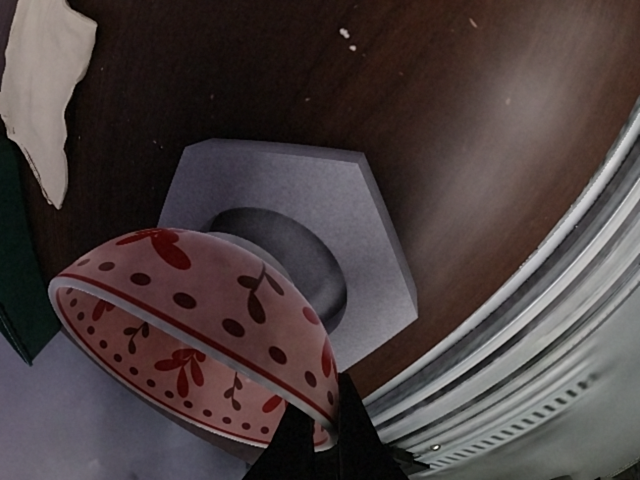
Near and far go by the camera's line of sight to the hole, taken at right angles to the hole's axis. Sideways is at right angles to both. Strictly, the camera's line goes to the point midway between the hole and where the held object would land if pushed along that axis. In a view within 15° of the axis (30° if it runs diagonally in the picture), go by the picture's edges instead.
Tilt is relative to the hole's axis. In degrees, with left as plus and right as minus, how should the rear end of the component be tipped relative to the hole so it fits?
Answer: +7°

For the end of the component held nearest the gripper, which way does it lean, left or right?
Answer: right

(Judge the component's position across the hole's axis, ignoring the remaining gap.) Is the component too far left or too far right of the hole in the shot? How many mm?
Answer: Left, 11.1 mm

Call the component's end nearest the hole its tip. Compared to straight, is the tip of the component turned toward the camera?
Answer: Yes
